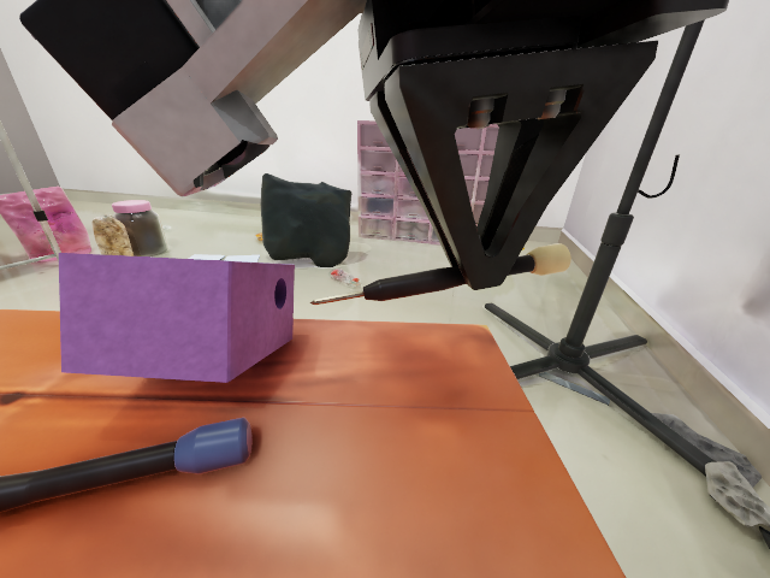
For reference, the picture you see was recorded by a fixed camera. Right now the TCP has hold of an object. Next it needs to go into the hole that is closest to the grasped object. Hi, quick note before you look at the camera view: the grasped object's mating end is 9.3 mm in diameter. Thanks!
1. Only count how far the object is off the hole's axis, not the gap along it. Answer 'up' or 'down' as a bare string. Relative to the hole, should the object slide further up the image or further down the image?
up

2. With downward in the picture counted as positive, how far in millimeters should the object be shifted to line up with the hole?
-3.4 mm

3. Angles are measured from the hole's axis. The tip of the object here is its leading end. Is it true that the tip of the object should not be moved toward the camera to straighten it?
Yes

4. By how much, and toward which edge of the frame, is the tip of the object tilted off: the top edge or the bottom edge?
13° toward the bottom edge

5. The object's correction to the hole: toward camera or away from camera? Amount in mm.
Away from camera, 6.0 mm.
